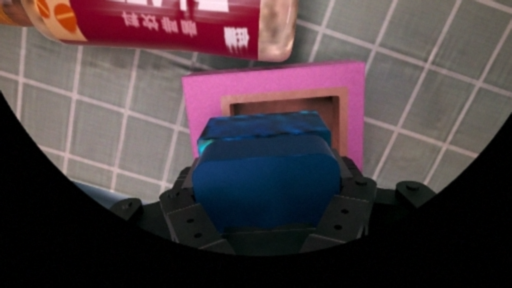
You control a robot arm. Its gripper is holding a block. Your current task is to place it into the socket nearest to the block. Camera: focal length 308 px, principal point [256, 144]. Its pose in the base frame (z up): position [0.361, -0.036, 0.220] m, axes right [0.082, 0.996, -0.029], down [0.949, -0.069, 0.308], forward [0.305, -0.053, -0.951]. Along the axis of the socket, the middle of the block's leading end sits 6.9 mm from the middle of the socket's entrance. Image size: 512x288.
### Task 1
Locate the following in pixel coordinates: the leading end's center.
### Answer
[266, 163]

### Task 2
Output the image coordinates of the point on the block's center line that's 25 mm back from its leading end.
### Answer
[266, 182]

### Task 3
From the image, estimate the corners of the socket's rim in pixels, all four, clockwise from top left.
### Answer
[229, 103], [339, 95], [339, 195], [239, 201]

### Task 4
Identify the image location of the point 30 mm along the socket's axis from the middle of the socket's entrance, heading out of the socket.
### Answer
[290, 169]

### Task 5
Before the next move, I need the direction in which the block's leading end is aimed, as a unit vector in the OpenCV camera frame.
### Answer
[0.01, -0.35, 0.94]

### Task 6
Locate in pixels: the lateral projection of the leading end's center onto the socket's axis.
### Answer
[287, 155]

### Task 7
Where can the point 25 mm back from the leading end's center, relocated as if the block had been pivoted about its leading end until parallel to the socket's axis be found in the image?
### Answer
[266, 180]

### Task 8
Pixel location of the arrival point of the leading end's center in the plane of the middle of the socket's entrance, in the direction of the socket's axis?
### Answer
[266, 159]

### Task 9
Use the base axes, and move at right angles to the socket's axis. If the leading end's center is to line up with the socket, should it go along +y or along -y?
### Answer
+y

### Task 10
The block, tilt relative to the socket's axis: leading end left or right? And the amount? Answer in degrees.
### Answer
1° left

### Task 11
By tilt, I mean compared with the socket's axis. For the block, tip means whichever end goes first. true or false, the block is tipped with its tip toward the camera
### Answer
true

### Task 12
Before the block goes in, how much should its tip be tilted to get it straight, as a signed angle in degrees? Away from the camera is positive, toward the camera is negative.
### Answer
+3°

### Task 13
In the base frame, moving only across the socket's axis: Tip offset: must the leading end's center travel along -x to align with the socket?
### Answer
yes

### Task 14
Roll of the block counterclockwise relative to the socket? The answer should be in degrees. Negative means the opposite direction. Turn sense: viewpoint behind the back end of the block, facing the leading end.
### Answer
0

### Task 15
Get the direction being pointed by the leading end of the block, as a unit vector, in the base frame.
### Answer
[-0.05, -0.01, -1.00]

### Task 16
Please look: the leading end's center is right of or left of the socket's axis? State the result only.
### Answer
left

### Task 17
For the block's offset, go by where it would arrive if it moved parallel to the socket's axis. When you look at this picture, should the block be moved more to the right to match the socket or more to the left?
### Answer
right

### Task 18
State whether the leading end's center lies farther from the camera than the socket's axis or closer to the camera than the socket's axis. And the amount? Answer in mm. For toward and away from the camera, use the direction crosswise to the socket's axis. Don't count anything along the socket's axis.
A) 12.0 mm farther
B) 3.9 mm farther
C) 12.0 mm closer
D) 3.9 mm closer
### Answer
B

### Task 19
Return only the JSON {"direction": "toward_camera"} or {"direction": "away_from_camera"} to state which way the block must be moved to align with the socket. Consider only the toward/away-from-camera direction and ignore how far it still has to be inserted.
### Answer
{"direction": "toward_camera"}

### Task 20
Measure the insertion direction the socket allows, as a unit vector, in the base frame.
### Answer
[0.00, 0.00, -1.00]

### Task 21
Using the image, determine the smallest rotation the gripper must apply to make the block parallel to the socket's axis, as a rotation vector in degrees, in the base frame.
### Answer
[1, -3, 0]
